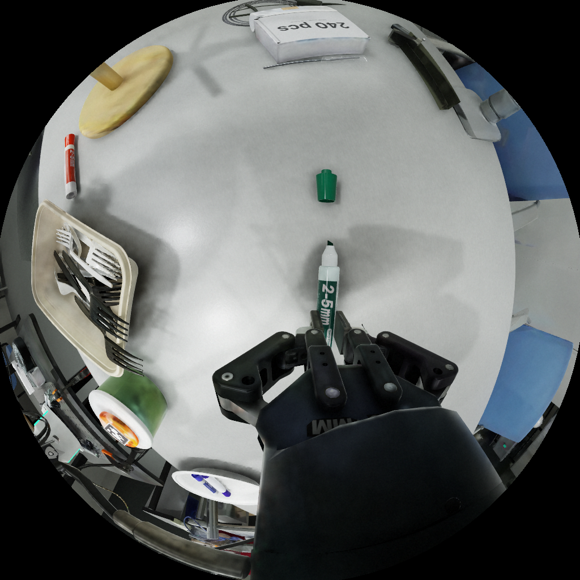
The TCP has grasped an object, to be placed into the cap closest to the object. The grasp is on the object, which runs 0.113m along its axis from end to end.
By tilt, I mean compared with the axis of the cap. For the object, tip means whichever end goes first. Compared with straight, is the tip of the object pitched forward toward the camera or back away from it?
The tip is pitched back away from the camera.
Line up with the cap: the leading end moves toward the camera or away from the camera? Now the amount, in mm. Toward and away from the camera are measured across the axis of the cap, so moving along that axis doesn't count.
Hard to tell from this view: probably between 4 mm toward and 15 mm away. A closer look or another angle would help.
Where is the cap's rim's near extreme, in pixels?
(326, 199)
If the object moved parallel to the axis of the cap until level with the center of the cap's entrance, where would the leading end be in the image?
(329, 200)
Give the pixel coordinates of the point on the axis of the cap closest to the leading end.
(326, 240)
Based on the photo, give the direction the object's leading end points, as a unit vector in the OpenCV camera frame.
[0.04, -0.99, -0.13]
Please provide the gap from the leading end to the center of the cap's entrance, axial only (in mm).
34 mm
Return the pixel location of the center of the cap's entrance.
(326, 201)
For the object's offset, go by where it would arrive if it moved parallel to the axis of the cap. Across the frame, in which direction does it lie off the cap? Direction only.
right
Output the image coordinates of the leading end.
(329, 240)
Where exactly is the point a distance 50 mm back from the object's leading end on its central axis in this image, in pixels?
(326, 299)
